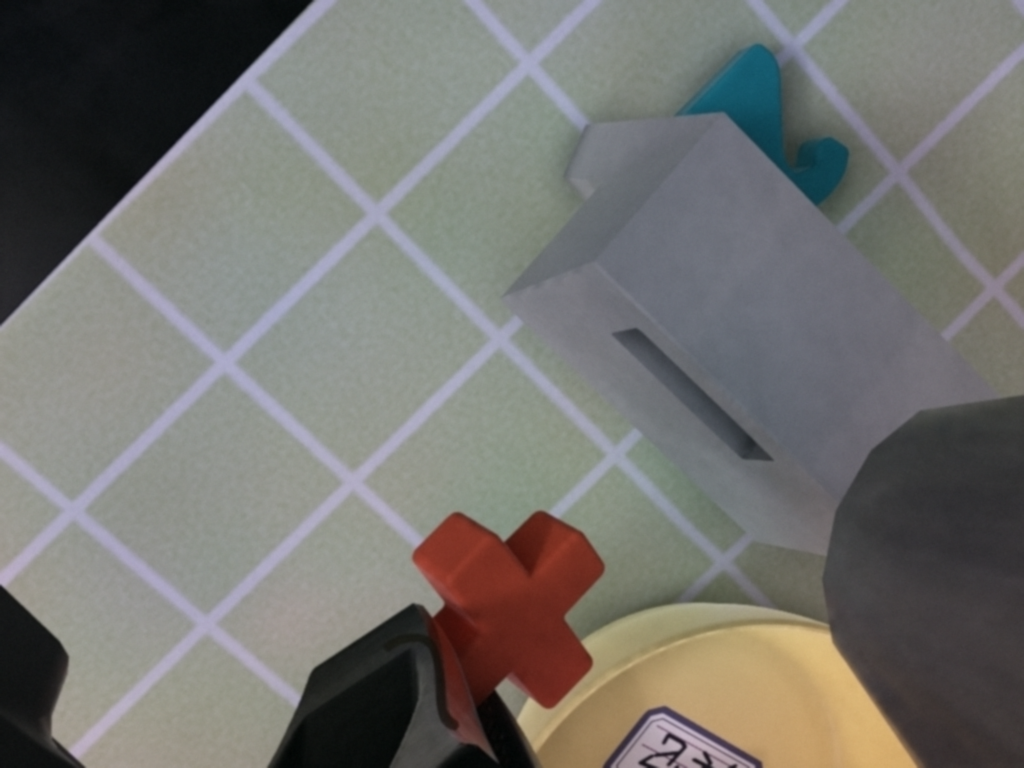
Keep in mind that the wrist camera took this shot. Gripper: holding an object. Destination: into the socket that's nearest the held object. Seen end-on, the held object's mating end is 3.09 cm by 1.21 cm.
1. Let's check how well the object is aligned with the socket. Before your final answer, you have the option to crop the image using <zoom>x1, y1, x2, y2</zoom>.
<zoom>360, 168, 960, 768</zoom>
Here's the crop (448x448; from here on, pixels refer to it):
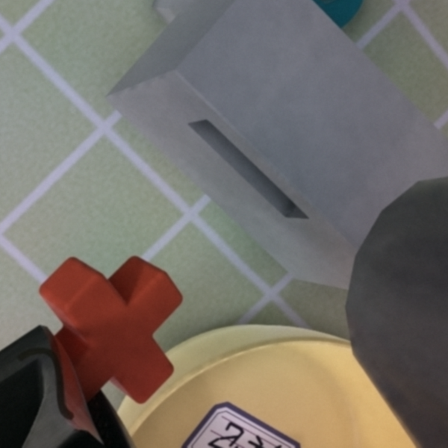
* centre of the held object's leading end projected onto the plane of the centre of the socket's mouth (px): (246, 170)
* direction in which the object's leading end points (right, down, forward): [0.69, -0.67, 0.26]
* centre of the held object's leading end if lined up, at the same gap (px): (161, 275)

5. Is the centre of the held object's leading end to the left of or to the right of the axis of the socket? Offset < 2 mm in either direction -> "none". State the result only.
none

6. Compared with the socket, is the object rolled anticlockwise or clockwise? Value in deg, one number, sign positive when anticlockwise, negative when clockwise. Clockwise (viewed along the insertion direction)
-21.6
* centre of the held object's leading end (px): (160, 274)
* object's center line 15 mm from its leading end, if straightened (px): (114, 330)

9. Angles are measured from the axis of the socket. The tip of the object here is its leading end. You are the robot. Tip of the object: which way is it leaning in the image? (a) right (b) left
a
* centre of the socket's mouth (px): (247, 170)

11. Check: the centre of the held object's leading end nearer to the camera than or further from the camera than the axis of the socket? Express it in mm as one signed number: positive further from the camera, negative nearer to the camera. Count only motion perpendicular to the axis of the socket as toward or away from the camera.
0.5

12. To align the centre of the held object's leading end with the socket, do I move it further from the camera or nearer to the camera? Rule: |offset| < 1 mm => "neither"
neither

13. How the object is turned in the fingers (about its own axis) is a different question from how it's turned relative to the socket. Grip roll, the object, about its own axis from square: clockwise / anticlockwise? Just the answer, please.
clockwise

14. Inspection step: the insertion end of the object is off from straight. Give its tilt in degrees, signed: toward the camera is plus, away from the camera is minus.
-4.3°

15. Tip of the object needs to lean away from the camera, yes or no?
No
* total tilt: 6.2°
